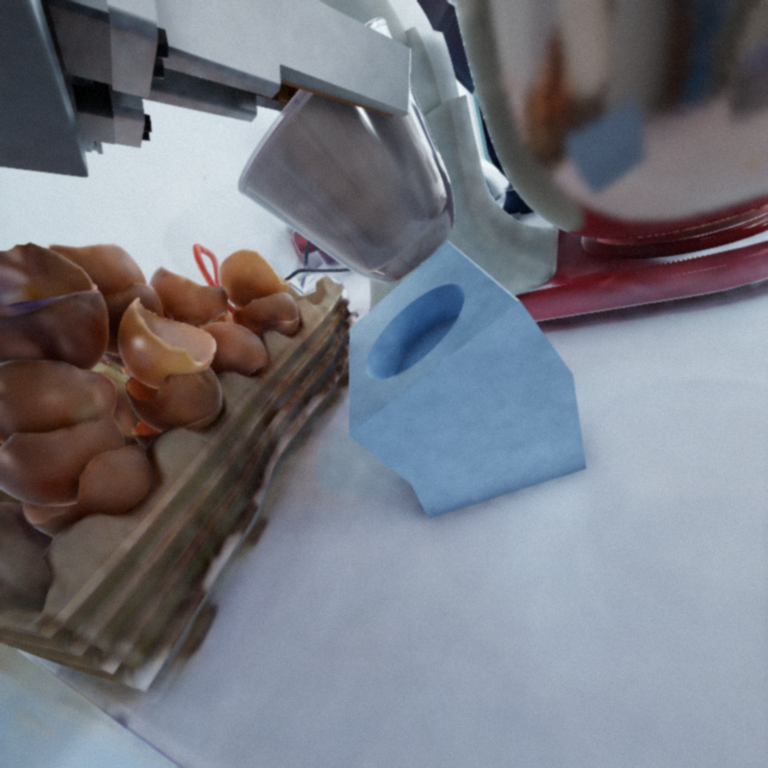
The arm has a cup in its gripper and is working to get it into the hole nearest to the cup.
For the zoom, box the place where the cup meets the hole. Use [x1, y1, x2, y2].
[210, 20, 670, 480]
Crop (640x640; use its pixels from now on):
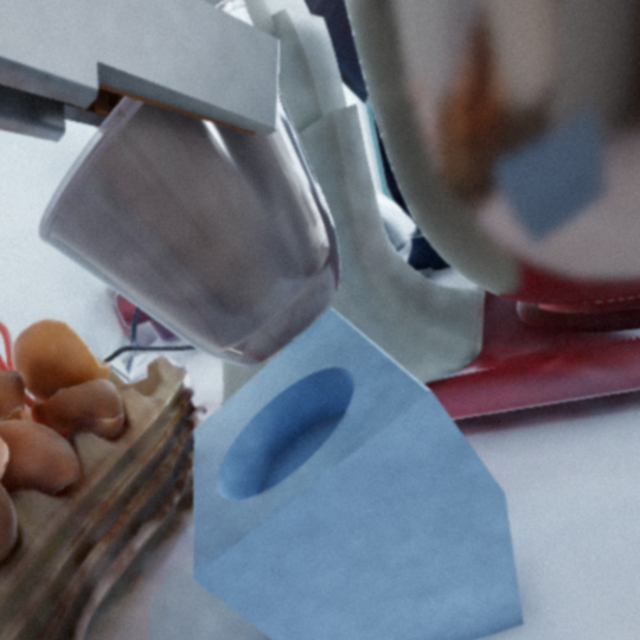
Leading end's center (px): (288, 320)
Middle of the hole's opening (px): (280, 431)
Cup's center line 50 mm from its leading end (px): (169, 173)
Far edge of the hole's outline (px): (264, 406)
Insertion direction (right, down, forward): [0.67, 0.61, 0.43]
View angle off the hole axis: 67 deg
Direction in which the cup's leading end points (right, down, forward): [0.66, 0.62, 0.43]
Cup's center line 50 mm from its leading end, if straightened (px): (168, 174)
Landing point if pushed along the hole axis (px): (331, 373)
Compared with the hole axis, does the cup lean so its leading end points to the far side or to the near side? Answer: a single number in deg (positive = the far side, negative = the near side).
0
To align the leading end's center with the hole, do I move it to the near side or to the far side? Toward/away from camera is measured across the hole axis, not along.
Near side
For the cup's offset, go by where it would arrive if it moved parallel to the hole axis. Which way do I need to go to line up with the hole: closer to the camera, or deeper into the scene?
Closer to the camera.
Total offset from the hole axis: 25.1 mm
